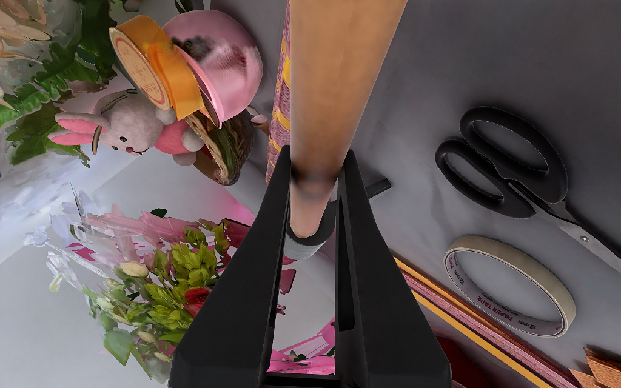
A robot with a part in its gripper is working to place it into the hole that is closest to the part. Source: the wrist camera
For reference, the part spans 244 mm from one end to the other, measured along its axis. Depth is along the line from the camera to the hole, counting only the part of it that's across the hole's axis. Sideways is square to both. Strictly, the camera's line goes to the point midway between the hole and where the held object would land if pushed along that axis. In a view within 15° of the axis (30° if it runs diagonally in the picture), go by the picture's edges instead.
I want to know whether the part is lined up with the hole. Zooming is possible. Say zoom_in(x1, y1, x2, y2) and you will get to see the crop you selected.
zoom_in(260, 180, 360, 280)
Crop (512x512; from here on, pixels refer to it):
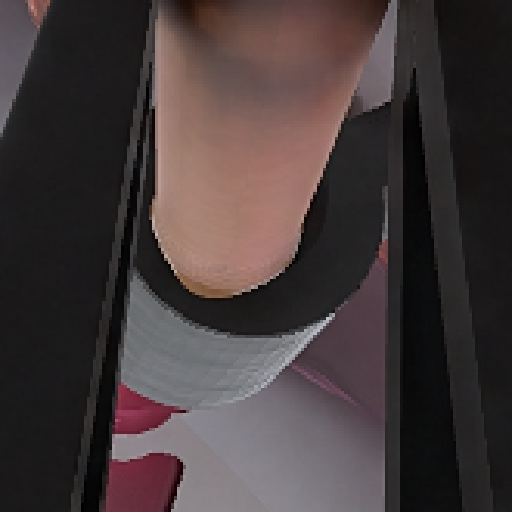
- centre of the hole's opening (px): (250, 201)
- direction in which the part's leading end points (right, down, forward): [-0.05, 0.24, 0.97]
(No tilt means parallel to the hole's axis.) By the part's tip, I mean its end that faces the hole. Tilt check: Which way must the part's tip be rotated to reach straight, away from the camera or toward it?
The tip must be rotated 7° toward the camera.
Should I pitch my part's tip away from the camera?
No.
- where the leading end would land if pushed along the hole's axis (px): (222, 230)
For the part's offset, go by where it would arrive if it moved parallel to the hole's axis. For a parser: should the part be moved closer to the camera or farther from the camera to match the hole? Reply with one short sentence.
It should be moved farther from the camera.
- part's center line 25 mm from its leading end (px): (234, 184)
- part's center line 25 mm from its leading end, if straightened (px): (258, 169)
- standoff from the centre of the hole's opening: 4.2 mm
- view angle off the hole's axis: 17°
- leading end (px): (227, 222)
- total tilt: 8°
